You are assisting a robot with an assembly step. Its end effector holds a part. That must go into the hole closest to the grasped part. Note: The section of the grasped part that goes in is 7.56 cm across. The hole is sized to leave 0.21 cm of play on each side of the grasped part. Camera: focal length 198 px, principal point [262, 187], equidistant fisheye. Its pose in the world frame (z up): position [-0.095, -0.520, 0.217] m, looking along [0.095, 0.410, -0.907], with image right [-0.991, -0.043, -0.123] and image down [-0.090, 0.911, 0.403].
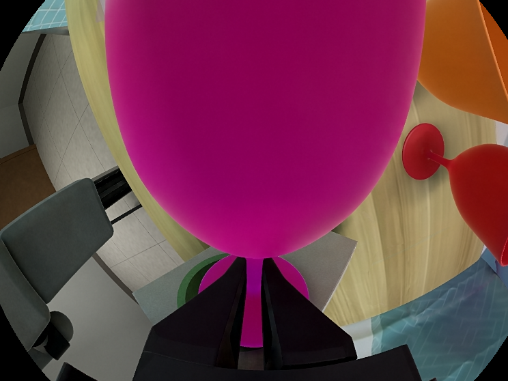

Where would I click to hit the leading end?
[253, 294]
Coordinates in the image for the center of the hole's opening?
[239, 293]
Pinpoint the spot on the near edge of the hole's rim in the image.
[239, 342]
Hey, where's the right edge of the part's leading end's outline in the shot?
[307, 291]
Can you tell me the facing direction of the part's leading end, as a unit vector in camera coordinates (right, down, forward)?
[-0.04, 0.83, 0.56]
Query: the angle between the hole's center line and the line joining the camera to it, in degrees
35
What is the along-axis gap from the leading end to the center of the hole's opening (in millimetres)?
7.6
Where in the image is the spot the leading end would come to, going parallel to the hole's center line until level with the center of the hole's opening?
[253, 300]
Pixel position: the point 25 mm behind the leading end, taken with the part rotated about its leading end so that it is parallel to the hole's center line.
[254, 271]
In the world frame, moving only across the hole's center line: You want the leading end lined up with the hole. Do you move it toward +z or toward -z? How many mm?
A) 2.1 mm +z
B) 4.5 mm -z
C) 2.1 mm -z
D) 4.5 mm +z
B
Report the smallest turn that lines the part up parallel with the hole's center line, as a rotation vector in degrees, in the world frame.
[10, 0, 1]
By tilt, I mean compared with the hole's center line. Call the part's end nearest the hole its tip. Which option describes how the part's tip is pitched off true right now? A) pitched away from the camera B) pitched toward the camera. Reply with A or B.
A
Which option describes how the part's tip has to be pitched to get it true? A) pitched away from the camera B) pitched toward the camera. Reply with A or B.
B
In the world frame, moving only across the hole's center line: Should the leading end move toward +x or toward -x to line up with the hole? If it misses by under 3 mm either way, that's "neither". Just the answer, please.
+x
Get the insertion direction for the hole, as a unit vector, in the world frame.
[0.00, 1.00, 0.00]
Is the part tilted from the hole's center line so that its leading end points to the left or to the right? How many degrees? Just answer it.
1° right
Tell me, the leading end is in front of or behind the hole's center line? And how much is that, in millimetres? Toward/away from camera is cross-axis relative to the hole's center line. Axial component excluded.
6.7 mm in front
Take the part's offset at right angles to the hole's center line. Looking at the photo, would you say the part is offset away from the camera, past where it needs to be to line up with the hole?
No
